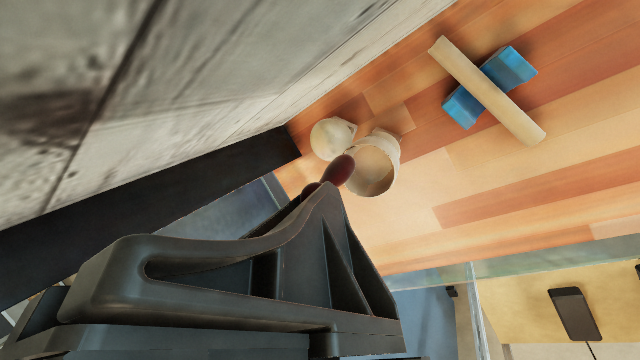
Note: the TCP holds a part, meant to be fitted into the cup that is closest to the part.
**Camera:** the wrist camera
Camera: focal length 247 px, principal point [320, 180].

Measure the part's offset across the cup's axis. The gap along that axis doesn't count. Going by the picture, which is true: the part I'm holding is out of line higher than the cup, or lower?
higher

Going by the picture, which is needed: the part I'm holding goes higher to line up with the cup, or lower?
lower

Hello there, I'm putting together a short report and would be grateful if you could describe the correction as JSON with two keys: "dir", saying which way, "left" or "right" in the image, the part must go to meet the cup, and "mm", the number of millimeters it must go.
{"dir": "right", "mm": 16}

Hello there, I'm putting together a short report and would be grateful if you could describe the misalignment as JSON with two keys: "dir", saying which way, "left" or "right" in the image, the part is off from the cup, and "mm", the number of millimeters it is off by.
{"dir": "left", "mm": 16}

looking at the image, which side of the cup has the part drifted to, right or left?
left
